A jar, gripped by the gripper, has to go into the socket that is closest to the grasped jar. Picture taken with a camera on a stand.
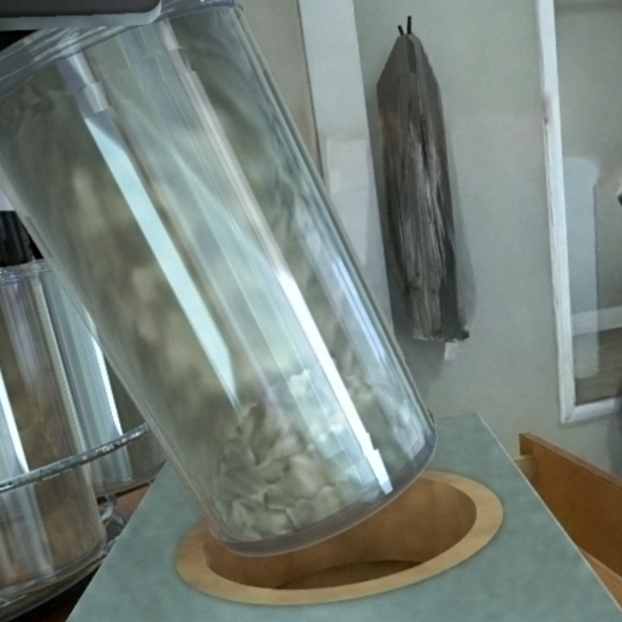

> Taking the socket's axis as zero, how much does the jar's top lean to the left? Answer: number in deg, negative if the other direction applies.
18
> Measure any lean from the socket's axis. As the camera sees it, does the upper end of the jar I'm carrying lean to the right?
No
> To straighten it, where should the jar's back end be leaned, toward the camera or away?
It should be leaned away from the camera.
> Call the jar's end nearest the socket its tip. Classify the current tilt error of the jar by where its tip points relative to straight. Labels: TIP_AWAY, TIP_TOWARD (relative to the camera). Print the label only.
TIP_AWAY
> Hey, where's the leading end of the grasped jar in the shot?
[331, 488]
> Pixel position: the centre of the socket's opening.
[340, 524]
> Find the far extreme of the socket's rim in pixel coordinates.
[333, 480]
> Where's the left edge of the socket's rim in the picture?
[203, 546]
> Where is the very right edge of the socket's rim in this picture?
[473, 501]
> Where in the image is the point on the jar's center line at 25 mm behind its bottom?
[265, 364]
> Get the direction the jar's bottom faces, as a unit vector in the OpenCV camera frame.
[0.41, 0.84, 0.36]
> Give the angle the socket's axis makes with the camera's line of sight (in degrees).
68°
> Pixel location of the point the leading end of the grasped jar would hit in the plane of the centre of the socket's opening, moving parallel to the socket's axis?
[337, 524]
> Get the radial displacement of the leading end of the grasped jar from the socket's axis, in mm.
0.6 mm
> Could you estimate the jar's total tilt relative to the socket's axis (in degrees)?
18°
